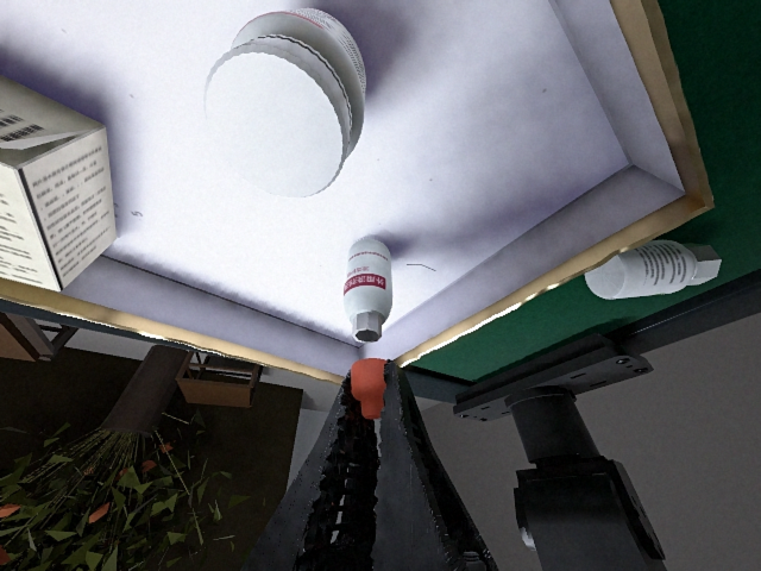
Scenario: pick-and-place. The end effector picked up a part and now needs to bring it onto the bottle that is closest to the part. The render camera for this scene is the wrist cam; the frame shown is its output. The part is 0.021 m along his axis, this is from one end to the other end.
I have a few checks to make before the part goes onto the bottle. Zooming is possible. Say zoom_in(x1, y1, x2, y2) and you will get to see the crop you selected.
zoom_in(300, 290, 440, 430)
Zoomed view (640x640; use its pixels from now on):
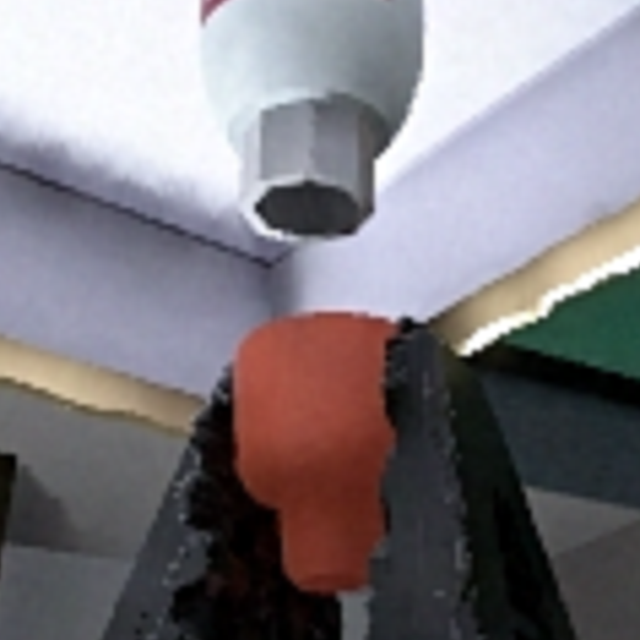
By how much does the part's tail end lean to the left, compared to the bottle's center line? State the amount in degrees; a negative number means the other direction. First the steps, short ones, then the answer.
Leading end at (330,352)
20 mm back along its center line: (333,570)
If it were straight, that would be at (331,569)
The difference has a component of 2.2 px to the right
At about 11.22 px/mm, that's 2.2 / 11.22 = 0.2 mm
Its tail end leans asin(0.2 / 20) = 1° that way, so its leading end points to the left
So: -1
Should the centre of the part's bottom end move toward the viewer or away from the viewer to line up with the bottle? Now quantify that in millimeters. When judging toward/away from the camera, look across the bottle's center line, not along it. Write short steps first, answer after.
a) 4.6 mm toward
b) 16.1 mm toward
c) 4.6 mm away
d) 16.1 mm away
Leading end at (330,352), bottle at (307,210)
Gap along the axis ≈ 13.4 mm
Pushed straight on, it lands at (329,233)
Its miss has a component of 22.5 px away from the viewer
Scale that way ≈ 4.85 px/mm
Offset = 22.5 / 4.85 = 4.6 mm
So: a
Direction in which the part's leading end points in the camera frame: [-0.04, -0.76, 0.65]
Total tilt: 1 degree
